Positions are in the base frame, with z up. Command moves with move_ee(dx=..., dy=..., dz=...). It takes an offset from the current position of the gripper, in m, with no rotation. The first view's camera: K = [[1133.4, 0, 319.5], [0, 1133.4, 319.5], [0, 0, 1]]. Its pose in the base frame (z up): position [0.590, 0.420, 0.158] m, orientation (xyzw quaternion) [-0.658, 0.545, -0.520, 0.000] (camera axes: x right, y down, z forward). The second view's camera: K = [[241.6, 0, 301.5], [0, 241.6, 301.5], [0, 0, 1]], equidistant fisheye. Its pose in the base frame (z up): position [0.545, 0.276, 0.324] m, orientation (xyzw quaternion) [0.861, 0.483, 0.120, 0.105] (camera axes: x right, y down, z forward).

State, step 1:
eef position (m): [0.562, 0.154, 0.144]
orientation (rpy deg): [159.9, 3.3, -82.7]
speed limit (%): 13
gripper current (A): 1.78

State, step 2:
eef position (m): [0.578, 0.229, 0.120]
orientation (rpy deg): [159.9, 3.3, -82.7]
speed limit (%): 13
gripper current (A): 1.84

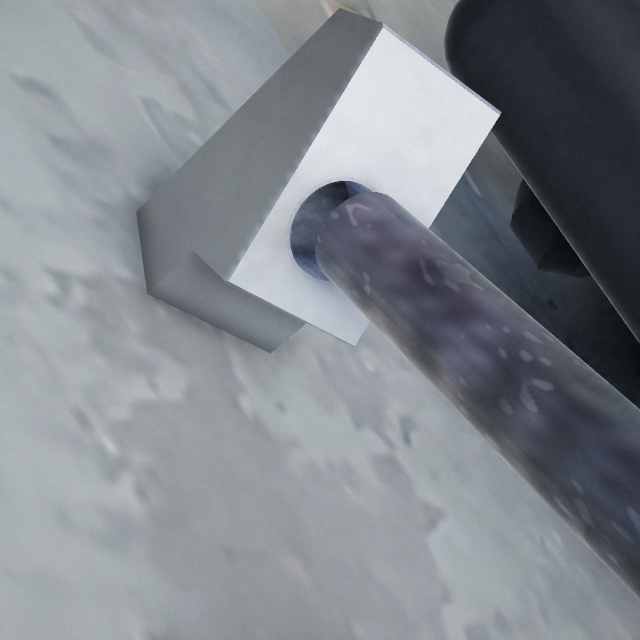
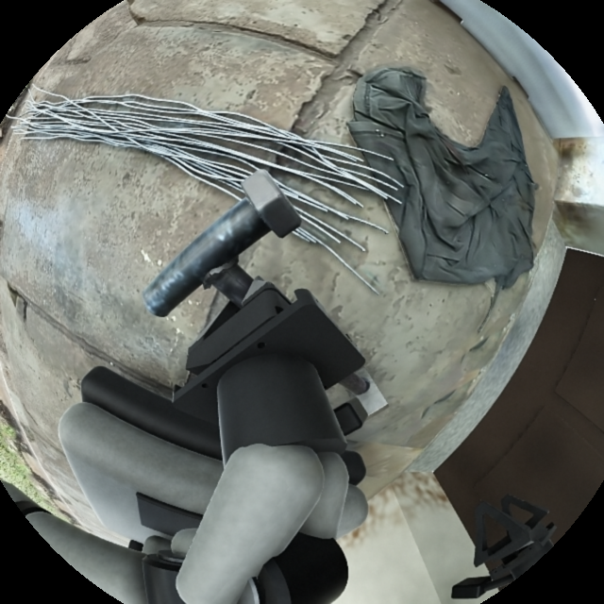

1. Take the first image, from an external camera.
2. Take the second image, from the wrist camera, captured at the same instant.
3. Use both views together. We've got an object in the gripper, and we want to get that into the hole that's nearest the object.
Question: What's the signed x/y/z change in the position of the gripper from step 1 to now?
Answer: [0.016, 0.075, -0.024]
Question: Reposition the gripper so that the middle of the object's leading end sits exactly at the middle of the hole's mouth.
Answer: move_ee(dx=0.001, dy=0.005, dz=-0.003)
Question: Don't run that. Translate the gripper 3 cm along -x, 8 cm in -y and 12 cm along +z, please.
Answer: move_ee(dx=-0.030, dy=-0.080, dz=0.120)
